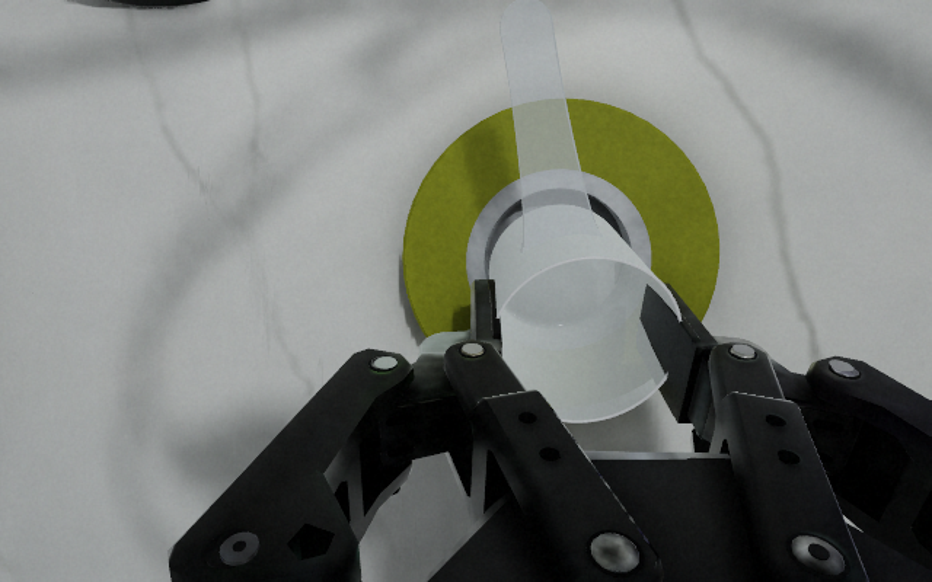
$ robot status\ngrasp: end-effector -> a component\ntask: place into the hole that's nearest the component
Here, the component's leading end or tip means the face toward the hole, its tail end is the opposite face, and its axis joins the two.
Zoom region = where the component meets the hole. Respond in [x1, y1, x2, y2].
[410, 140, 700, 430]
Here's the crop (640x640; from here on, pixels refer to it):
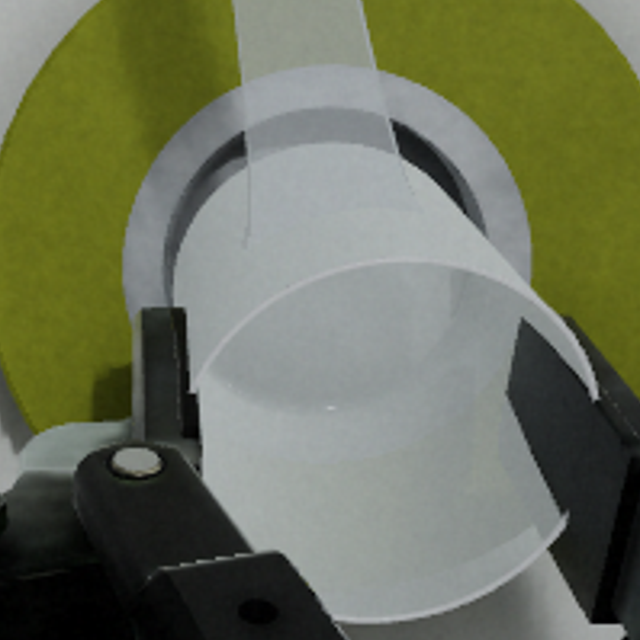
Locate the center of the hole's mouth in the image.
[324, 270]
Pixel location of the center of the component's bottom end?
[321, 282]
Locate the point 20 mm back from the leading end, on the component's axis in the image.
[344, 342]
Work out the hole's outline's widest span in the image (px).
329
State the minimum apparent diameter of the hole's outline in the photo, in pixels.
316
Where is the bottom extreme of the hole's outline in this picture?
[319, 425]
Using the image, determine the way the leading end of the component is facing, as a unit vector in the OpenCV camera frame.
[-0.01, -0.43, 0.90]
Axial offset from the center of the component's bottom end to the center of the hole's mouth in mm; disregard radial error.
Unclear when looking along the axis: about 3 to 24 mm. A look from the side would settle it.
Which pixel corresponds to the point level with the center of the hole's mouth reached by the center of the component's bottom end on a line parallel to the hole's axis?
[317, 273]
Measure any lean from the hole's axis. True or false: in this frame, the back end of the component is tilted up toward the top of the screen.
False
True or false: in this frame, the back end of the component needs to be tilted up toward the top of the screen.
True
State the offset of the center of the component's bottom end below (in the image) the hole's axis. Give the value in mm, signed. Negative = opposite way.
0
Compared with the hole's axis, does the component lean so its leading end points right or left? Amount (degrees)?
5° left
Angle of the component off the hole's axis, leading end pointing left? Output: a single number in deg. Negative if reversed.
+5
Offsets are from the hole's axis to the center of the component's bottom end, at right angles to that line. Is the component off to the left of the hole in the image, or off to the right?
It's off to the left.
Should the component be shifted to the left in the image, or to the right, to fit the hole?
It should be shifted to the right.
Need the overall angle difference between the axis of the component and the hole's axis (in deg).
14
